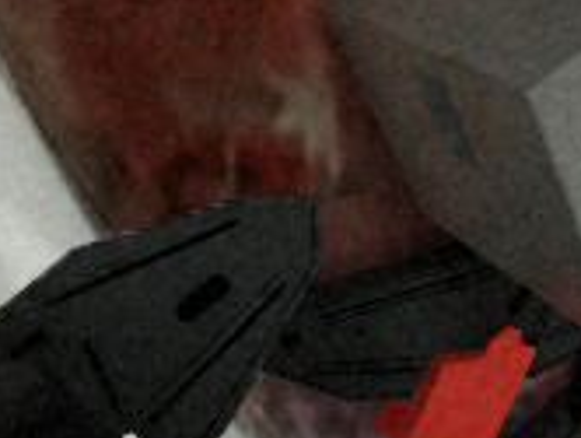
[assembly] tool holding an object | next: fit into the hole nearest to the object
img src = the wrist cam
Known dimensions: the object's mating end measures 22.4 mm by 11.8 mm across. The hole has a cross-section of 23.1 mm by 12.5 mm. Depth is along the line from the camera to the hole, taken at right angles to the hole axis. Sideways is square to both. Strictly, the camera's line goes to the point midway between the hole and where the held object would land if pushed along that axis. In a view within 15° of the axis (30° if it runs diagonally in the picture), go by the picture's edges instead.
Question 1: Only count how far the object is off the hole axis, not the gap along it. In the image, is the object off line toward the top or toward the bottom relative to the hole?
Toward the top
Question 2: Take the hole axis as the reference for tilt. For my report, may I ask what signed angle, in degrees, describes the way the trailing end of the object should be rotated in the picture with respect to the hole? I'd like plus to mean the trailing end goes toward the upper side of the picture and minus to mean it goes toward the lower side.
+7°
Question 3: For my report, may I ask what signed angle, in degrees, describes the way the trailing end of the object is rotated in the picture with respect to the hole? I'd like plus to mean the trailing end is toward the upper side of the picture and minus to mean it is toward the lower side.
-7°
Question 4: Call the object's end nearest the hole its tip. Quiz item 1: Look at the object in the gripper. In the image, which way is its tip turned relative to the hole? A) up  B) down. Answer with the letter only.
A
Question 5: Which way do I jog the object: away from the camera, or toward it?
toward
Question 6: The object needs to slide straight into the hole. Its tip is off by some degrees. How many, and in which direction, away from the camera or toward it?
8 degrees, away from the camera.
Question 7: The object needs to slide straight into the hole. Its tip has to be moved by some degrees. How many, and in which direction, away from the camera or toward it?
8 degrees, toward the camera.
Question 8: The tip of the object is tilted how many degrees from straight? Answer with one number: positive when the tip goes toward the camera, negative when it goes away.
-8°
